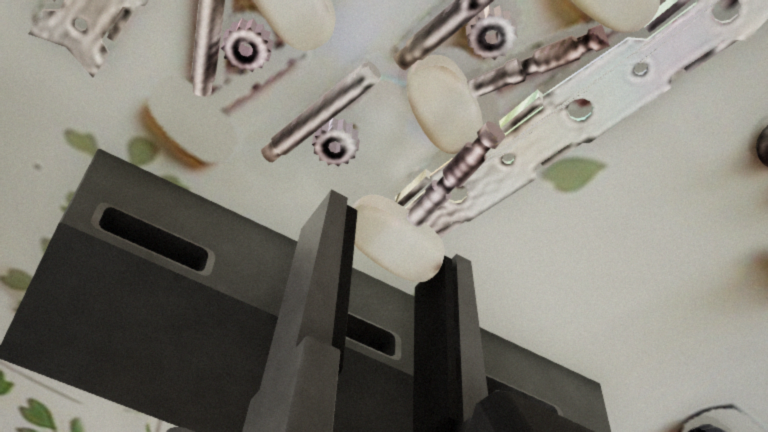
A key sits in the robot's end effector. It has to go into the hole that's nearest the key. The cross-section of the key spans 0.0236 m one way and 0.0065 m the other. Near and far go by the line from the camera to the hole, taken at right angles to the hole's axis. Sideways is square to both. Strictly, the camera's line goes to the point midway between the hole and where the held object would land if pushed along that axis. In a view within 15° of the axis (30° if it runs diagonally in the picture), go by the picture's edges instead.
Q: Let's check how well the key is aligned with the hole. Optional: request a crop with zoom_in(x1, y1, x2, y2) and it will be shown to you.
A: zoom_in(220, 32, 620, 432)
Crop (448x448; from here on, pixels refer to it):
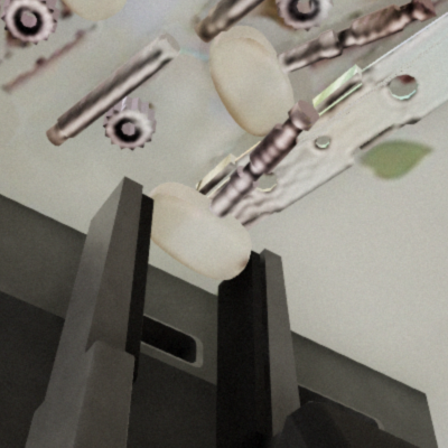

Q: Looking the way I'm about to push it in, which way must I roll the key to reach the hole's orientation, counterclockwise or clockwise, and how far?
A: Counterclockwise, 12°.

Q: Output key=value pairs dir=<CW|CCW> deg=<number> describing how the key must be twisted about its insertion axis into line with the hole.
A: dir=CCW deg=12
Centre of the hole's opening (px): (146, 330)
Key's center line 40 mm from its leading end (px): (301, 115)
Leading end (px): (177, 253)

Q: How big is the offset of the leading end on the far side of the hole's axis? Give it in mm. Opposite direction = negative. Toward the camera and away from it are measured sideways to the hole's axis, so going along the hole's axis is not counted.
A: -3

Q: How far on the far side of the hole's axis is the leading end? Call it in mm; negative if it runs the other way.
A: -3
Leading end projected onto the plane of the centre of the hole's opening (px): (122, 321)

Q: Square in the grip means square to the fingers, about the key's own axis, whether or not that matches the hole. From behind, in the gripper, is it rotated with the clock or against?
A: with
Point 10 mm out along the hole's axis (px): (170, 301)

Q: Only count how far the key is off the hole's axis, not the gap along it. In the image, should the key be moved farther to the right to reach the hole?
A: Yes
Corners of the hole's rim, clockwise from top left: (97, 294), (196, 339), (196, 365), (93, 320)
